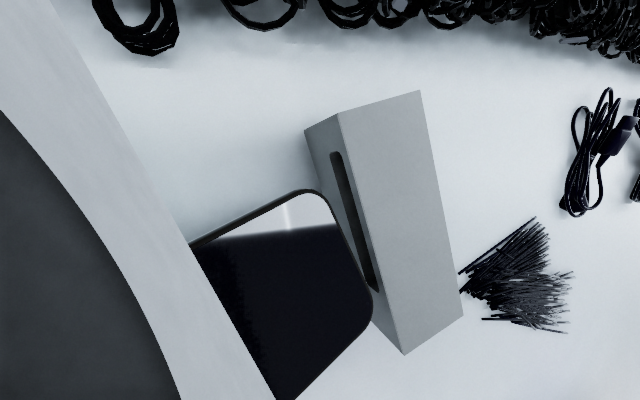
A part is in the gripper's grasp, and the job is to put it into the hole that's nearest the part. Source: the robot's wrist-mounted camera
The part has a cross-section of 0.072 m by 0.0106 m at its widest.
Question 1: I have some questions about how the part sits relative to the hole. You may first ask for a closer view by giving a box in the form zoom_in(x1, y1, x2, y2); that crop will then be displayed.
zoom_in(140, 50, 490, 400)
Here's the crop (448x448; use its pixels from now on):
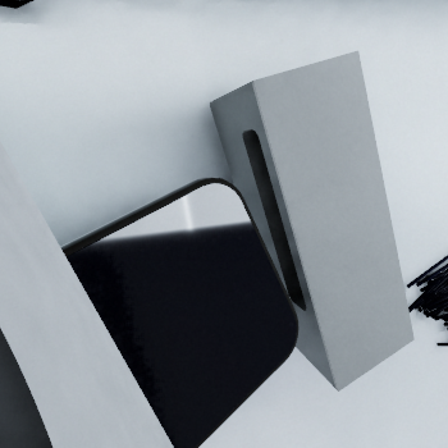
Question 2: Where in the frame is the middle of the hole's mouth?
(275, 224)
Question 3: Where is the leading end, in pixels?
(264, 254)
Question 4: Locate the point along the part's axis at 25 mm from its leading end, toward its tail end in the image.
(210, 293)
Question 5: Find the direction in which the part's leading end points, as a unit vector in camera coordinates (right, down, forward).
[0.77, -0.43, 0.47]
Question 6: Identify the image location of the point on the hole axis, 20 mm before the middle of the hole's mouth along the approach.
(229, 245)
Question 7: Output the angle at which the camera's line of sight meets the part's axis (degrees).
62
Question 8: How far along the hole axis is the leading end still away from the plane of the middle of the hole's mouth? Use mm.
9.3 mm
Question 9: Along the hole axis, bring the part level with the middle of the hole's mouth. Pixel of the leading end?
(285, 244)
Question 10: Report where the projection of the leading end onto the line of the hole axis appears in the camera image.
(254, 233)
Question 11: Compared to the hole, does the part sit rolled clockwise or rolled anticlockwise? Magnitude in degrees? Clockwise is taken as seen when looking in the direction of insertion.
8° anticlockwise
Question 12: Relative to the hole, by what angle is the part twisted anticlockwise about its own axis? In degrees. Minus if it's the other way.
8
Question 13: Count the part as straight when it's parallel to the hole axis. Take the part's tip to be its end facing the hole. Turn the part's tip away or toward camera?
toward
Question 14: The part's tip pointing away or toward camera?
away
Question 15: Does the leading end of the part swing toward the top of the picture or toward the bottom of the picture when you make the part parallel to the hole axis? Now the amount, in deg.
9° down
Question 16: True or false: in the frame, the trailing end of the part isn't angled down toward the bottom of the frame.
False
